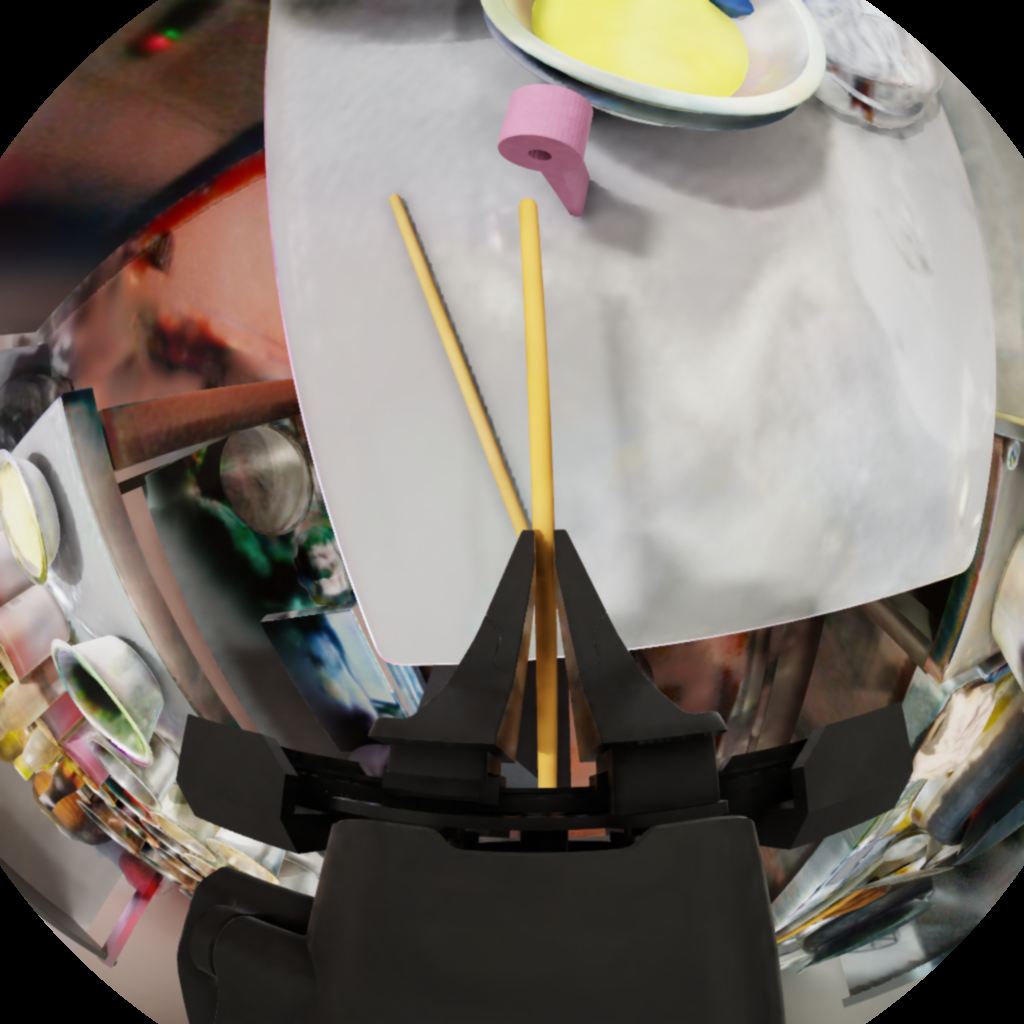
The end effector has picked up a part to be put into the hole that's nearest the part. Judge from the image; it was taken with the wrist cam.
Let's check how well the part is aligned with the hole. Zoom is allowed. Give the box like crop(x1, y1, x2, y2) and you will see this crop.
crop(400, 90, 610, 300)
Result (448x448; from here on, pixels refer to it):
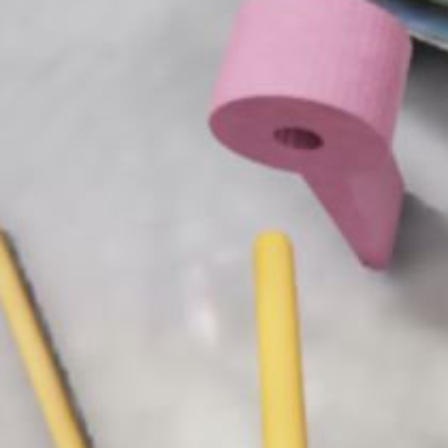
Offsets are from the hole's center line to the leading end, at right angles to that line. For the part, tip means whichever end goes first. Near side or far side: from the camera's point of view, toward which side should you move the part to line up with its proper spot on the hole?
Far side
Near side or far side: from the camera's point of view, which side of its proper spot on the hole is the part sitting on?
Near side
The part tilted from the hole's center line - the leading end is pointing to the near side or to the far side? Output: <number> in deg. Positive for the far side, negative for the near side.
12
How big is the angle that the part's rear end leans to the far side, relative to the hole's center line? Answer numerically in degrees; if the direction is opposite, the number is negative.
-12
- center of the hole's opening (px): (298, 138)
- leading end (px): (272, 238)
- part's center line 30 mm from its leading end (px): (282, 392)
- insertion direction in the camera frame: [0.19, -0.92, -0.34]
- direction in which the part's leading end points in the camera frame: [-0.04, -0.99, -0.16]
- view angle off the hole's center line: 63°
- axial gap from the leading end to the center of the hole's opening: 24 mm
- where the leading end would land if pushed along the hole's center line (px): (298, 124)
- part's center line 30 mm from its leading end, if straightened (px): (237, 399)
